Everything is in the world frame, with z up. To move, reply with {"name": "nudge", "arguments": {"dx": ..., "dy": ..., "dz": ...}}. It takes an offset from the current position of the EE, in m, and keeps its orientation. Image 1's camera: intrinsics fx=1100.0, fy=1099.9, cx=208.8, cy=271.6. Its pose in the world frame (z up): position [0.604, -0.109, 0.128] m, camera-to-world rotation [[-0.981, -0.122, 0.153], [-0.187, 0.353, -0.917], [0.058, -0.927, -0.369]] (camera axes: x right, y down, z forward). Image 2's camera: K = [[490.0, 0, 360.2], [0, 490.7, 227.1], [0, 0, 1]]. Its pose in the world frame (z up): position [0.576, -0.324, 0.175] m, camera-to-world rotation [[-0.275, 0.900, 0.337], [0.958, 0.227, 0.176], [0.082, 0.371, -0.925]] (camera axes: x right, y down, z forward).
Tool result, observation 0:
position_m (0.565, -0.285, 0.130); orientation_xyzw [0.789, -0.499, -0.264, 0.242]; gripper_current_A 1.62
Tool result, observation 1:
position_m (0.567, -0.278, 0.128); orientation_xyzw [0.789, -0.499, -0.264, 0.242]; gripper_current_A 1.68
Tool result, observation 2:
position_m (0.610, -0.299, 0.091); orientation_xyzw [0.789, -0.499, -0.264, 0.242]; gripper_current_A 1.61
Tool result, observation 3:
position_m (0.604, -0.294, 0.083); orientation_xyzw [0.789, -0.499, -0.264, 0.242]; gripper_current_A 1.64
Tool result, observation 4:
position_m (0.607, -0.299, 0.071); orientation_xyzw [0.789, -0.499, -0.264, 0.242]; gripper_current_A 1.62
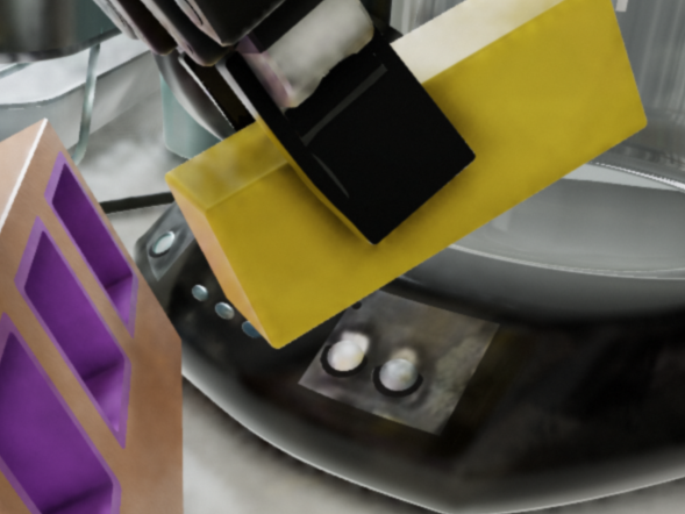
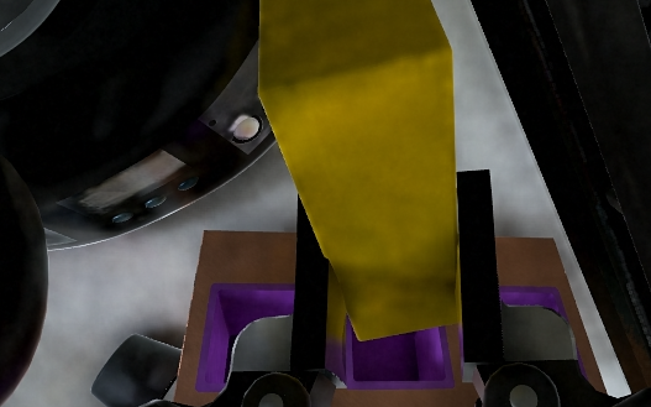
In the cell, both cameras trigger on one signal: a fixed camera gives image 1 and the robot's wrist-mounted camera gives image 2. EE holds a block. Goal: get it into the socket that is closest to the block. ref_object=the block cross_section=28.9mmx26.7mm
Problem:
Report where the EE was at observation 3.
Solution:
(0.604, -0.294, 0.083)
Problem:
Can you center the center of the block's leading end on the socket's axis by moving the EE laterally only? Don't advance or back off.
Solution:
{"name": "nudge", "arguments": {"dx": 0.000, "dy": 0.003, "dz": 0.001}}
